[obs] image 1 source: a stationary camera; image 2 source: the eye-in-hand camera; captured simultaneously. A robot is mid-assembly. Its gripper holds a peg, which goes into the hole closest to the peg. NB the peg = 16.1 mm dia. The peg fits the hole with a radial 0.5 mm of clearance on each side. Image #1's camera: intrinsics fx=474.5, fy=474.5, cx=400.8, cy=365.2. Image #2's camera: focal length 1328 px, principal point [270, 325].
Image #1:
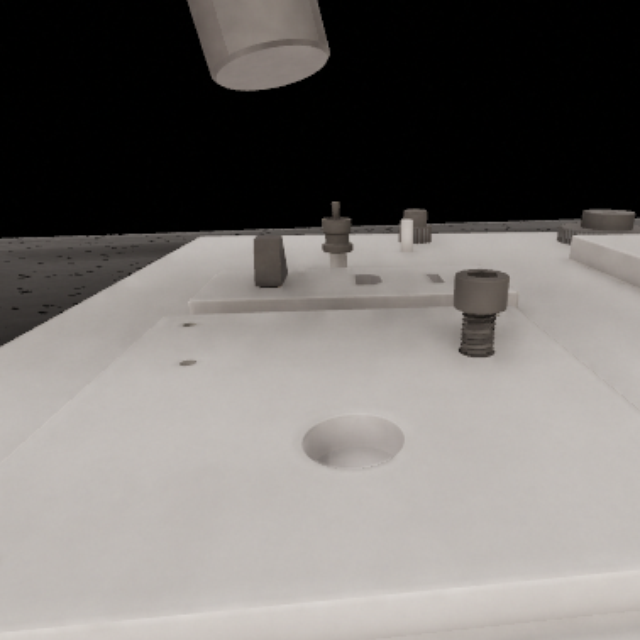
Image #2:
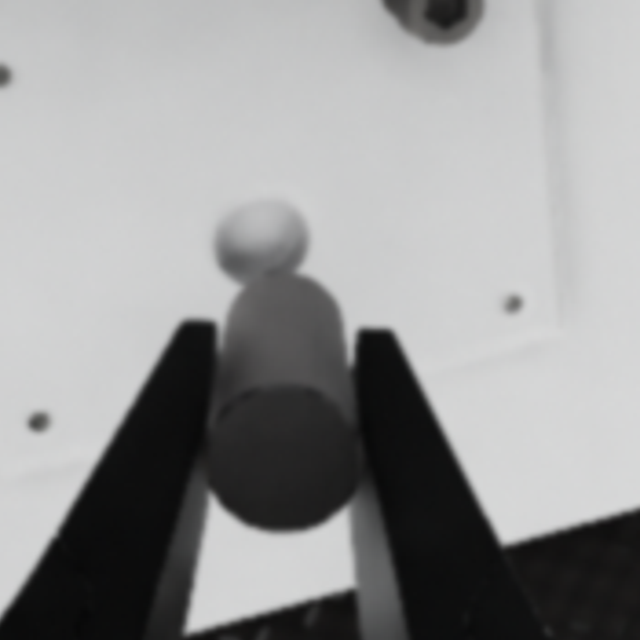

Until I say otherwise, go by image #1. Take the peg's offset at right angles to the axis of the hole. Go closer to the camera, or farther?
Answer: Closer.
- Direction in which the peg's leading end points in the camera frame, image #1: [0.23, 0.93, 0.29]
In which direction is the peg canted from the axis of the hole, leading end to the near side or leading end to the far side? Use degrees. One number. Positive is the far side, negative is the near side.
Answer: -8
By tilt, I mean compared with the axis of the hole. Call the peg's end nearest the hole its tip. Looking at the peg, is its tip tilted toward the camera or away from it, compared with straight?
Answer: toward
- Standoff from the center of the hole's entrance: 54.8 mm
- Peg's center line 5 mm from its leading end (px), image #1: [261, 28]
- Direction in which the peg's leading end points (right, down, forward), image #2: [0.01, -0.27, 0.96]
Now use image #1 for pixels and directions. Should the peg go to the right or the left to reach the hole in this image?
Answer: The right
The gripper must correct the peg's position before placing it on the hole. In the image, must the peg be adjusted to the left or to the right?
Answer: To the right
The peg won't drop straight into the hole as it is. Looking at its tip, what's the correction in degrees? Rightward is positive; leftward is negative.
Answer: -13°
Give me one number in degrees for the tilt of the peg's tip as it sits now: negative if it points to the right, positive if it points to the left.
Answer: -13°
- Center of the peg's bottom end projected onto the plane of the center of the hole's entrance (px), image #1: [304, 422]
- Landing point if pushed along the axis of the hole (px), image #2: [207, 219]
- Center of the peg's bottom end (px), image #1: [272, 70]
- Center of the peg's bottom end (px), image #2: [284, 329]
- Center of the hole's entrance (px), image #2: [262, 241]
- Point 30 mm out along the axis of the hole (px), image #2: [306, 296]
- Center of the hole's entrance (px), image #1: [353, 438]
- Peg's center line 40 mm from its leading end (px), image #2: [283, 429]
